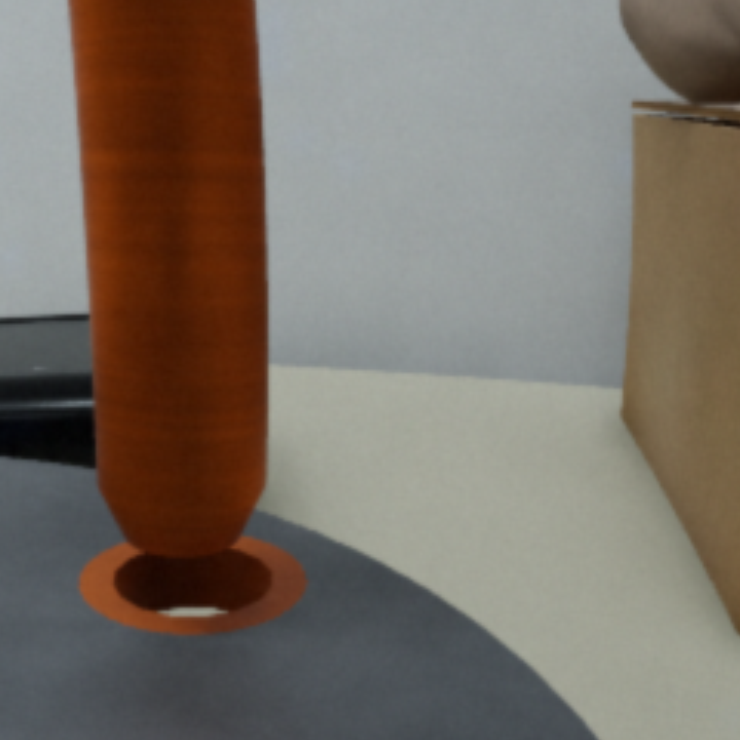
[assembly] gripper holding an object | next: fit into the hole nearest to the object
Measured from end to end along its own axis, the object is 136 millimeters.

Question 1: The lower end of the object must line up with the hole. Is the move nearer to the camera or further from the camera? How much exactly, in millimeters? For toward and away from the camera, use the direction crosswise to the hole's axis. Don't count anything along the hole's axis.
5 mm further

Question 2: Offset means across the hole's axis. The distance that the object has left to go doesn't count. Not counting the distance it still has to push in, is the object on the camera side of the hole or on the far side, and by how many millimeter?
On the camera side, 5 mm.

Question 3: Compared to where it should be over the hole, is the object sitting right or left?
left

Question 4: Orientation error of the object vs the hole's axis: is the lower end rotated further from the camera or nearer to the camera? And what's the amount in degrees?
0°

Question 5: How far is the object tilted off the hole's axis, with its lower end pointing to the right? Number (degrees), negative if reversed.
-1

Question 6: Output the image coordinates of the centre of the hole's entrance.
(192, 578)

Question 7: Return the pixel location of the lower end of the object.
(182, 532)

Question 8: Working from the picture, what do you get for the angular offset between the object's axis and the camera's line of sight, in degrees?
66

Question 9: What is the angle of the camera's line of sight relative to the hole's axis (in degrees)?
64

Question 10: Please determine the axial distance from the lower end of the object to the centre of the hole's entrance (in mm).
6

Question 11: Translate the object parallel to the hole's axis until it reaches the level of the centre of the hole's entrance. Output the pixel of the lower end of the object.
(182, 609)
